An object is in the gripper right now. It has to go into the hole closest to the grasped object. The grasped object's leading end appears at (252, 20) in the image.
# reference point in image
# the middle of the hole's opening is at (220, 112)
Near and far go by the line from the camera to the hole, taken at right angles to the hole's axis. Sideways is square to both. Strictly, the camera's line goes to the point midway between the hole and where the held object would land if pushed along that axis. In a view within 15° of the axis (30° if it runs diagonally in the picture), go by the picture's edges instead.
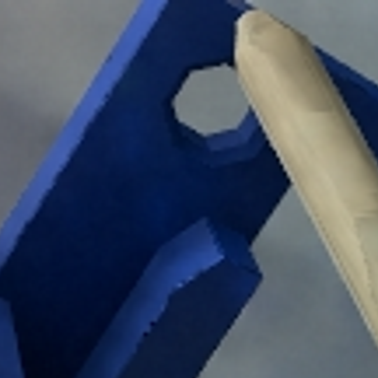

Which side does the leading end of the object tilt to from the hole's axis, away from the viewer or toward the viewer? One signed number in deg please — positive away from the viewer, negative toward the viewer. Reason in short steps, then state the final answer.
Leading end at (252, 20)
20 mm back along its center line: (324, 153)
If it were straight, that would be at (290, 84)
The difference has a component of 86.1 px away from the viewer
At about 9.56 px/mm, that's 86.1 / 9.56 = 9.0 mm
Its tail end leans asin(9.0 / 20) = 27° that way, so its leading end points toward the viewer
Answer: -27
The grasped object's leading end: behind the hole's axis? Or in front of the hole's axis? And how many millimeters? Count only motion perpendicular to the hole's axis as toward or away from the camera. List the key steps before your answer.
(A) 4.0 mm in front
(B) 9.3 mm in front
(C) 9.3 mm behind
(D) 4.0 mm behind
Leading end at (252, 20), hole at (220, 112)
Gap along the axis ≈ 5.1 mm
Pushed straight in, it lands at (243, 5)
Its miss has a component of 83.4 px toward the viewer
Scale that way ≈ 8.99 px/mm
Offset = 83.4 / 8.99 = 9.3 mm
Answer: B
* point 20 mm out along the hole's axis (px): (254, 179)
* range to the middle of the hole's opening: 22.0 cm
